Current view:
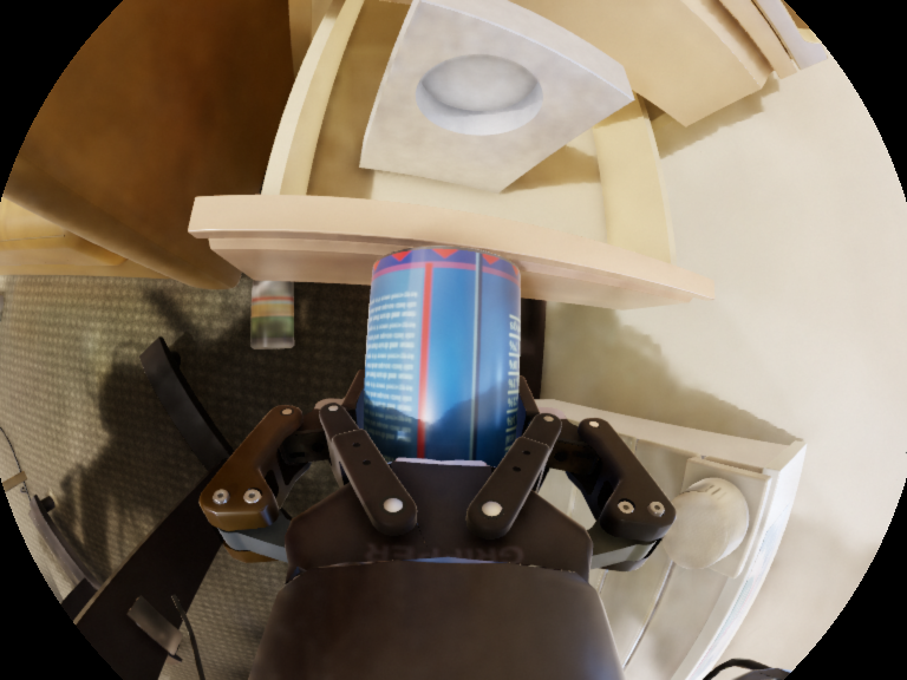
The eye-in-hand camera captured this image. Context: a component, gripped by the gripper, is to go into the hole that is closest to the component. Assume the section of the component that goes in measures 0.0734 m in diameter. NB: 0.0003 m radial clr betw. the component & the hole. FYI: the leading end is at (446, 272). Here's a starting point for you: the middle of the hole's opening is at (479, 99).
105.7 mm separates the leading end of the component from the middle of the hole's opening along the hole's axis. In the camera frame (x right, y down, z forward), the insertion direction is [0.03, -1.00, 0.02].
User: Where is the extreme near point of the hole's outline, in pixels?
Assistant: (482, 54)
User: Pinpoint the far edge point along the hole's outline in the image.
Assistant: (476, 135)
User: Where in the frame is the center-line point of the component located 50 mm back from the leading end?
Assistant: (442, 372)
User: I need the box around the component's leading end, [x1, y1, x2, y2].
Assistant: [373, 244, 519, 290]
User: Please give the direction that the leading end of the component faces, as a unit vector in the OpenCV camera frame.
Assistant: [0.04, -0.99, 0.10]
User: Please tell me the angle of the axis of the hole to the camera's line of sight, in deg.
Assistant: 46.6°
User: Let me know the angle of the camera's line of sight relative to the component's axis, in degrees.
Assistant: 72.3°
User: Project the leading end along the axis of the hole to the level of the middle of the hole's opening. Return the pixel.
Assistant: (452, 109)
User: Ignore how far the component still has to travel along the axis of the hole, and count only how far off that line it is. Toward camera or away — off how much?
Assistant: 9.8 mm away from the camera.
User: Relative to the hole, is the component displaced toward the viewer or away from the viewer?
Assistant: Away from the viewer
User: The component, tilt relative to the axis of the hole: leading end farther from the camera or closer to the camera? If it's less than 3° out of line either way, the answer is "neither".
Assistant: Farther
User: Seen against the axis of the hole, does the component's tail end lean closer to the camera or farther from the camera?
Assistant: Closer
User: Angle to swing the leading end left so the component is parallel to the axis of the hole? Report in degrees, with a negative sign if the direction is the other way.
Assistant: 0.5
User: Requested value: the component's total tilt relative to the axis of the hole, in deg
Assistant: 4.8°
